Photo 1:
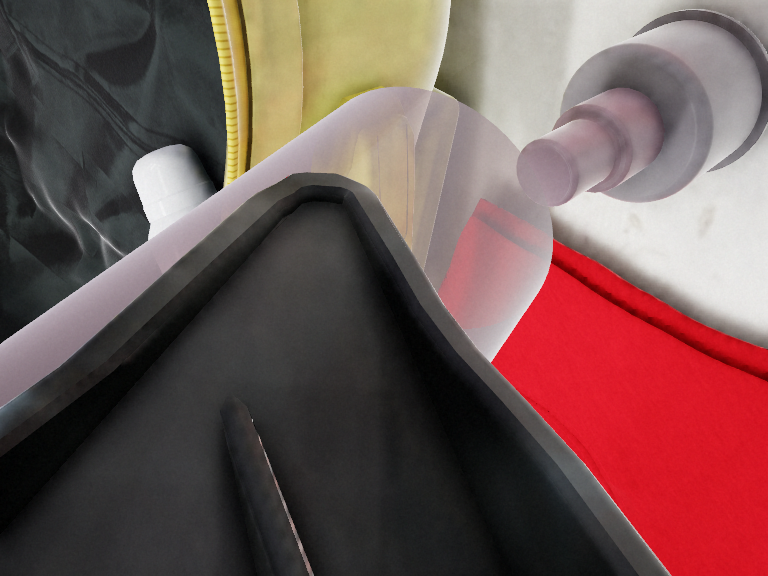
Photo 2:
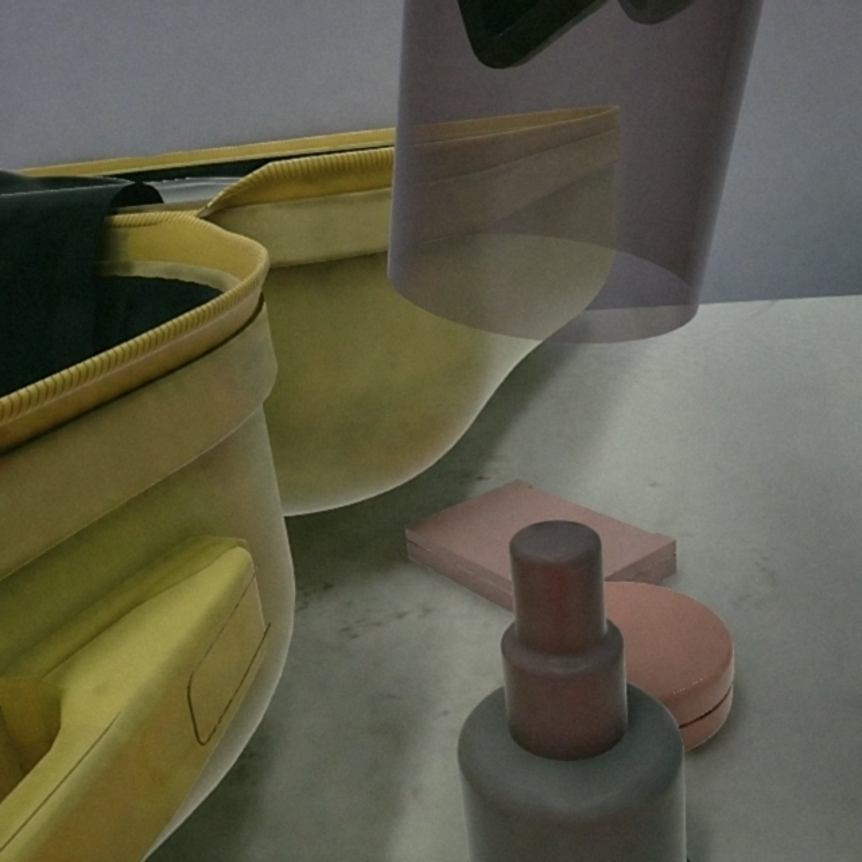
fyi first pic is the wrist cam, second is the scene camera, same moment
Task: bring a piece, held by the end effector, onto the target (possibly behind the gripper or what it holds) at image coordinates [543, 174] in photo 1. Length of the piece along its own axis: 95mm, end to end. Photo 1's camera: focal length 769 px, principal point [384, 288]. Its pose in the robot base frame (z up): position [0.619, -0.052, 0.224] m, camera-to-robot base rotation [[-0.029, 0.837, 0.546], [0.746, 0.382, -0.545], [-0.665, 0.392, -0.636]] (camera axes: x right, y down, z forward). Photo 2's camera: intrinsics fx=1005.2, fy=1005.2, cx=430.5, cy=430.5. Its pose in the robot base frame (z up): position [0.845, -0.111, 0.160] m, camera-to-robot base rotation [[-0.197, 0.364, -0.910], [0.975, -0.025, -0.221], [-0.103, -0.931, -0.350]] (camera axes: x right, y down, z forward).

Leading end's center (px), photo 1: [423, 217]
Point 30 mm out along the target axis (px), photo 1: [463, 219]
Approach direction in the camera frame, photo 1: [0.66, -0.39, 0.64]
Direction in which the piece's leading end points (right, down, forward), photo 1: [0.50, -0.54, 0.68]
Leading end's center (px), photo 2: [541, 281]
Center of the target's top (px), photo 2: [554, 537]
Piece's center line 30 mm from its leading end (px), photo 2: [567, 88]
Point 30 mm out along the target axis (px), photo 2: [543, 370]
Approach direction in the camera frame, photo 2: [0.10, 0.93, 0.35]
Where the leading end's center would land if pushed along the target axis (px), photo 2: [557, 522]
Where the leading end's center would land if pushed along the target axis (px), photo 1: [547, 152]

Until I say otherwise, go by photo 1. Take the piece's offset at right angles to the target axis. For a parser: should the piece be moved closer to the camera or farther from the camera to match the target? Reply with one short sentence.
It should be moved farther from the camera.

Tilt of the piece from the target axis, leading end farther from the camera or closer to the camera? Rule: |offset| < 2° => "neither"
Farther

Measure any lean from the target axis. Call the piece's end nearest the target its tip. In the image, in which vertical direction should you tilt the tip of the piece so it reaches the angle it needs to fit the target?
Down

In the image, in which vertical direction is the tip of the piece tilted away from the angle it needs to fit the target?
Up

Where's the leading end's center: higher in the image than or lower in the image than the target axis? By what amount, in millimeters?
Higher, 4.1 mm

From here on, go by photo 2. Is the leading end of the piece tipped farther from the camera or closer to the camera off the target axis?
Farther

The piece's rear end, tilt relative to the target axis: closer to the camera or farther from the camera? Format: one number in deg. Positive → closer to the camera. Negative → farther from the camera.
7
